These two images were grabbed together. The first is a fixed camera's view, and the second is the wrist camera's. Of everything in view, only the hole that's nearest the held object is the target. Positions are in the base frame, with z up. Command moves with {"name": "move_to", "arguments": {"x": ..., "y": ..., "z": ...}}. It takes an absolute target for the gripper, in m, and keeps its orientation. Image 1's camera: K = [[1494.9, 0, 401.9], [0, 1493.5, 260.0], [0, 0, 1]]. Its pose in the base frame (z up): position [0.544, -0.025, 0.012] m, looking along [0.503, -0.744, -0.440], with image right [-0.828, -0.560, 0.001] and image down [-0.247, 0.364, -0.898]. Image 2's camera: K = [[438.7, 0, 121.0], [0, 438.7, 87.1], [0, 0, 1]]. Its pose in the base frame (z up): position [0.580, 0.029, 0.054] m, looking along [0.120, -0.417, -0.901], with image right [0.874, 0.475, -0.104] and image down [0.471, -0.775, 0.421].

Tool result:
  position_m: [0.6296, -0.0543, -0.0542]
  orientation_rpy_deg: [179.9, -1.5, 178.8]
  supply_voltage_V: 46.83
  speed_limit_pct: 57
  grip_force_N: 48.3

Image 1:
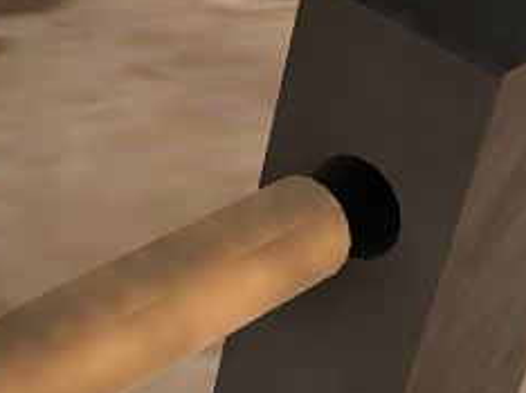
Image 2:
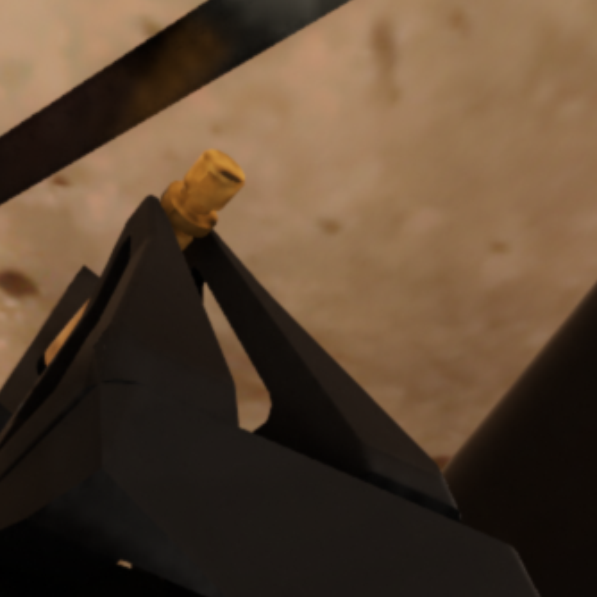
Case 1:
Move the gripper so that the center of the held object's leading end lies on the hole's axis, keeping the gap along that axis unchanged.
{"name": "move_to", "arguments": {"x": 0.6303, "y": -0.0543, "z": -0.0557}}
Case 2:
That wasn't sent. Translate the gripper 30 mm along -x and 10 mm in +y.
{"name": "move_to", "arguments": {"x": 0.5996, "y": -0.0443, "z": -0.0542}}
